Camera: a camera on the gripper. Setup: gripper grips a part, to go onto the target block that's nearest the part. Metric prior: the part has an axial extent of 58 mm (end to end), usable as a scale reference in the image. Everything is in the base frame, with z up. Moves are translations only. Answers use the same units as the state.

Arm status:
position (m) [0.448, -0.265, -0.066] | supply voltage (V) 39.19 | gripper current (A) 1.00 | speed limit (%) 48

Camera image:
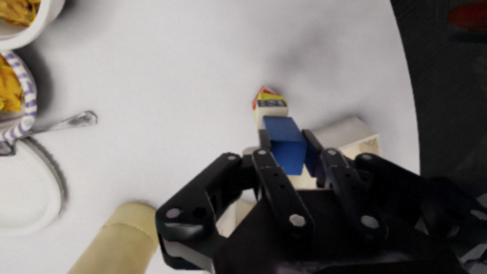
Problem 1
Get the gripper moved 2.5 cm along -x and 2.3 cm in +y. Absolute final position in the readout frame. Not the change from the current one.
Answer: [0.423, -0.242, -0.066]
